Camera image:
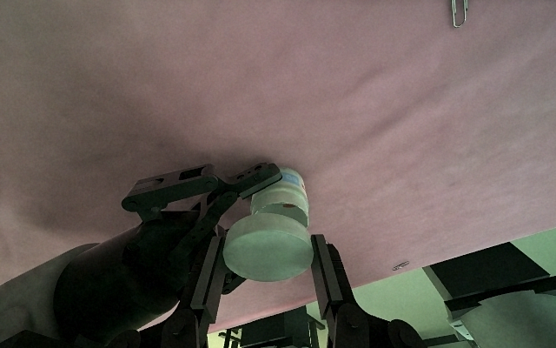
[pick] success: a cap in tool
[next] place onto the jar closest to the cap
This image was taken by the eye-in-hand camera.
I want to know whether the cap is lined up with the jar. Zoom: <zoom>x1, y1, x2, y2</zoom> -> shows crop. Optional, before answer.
<zoom>200, 120, 360, 280</zoom>
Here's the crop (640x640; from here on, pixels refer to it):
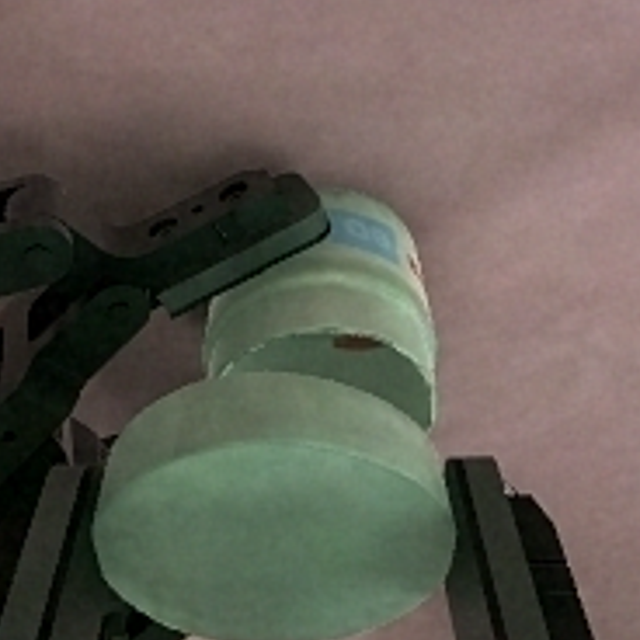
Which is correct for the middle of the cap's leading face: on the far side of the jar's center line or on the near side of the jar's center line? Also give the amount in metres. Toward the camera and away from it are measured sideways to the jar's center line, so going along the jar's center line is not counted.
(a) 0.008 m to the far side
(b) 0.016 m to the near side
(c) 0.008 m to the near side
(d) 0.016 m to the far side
c
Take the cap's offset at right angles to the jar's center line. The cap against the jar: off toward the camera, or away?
toward the camera
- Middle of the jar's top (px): (319, 413)
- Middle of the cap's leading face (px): (275, 483)
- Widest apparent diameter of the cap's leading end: 332 px
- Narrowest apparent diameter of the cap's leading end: 208 px
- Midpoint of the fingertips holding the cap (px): (276, 513)
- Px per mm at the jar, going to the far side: 3.5
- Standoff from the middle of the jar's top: 0.022 m
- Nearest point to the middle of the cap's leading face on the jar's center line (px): (322, 512)
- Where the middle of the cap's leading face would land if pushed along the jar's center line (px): (278, 385)
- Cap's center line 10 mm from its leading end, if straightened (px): (273, 539)
